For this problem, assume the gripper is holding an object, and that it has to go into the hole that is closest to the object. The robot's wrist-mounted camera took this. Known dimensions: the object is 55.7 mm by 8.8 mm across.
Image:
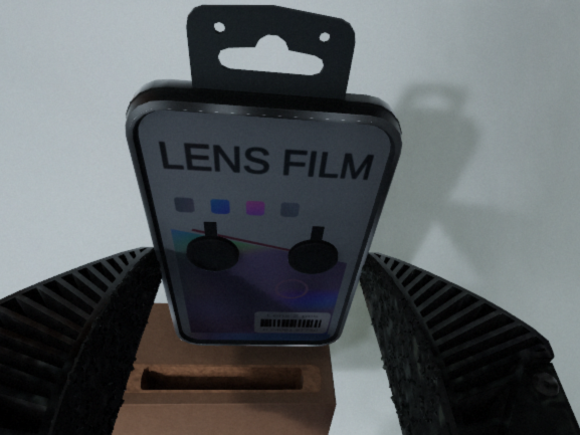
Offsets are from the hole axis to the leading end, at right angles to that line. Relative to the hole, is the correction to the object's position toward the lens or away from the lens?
Toward the lens
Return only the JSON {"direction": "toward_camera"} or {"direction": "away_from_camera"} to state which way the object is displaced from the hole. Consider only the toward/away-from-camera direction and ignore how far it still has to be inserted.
{"direction": "away_from_camera"}
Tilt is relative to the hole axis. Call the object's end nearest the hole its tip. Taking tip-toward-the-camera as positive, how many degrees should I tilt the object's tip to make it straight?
10 degrees
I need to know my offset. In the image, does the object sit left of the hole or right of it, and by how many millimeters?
Right of it, 12.3 mm
